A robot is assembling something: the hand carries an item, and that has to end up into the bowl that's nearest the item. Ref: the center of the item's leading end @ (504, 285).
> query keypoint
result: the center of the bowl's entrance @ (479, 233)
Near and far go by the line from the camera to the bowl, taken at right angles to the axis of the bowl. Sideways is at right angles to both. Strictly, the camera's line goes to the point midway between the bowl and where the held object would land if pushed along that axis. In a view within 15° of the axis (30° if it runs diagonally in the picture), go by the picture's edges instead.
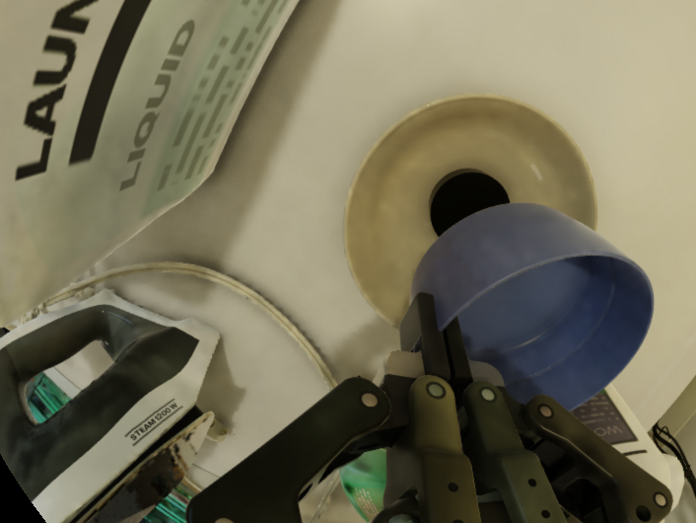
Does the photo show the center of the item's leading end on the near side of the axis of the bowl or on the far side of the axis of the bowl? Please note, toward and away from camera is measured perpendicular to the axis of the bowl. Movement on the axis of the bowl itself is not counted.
Far side

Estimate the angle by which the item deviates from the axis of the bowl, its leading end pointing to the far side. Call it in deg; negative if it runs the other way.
-12

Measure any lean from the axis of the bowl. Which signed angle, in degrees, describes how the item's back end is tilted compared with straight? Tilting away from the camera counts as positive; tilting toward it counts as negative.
+12°
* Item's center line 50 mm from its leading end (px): (546, 355)
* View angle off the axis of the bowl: 23°
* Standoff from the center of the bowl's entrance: 17.6 mm
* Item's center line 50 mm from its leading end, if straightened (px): (538, 341)
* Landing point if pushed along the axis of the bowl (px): (495, 271)
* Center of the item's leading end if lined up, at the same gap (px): (486, 245)
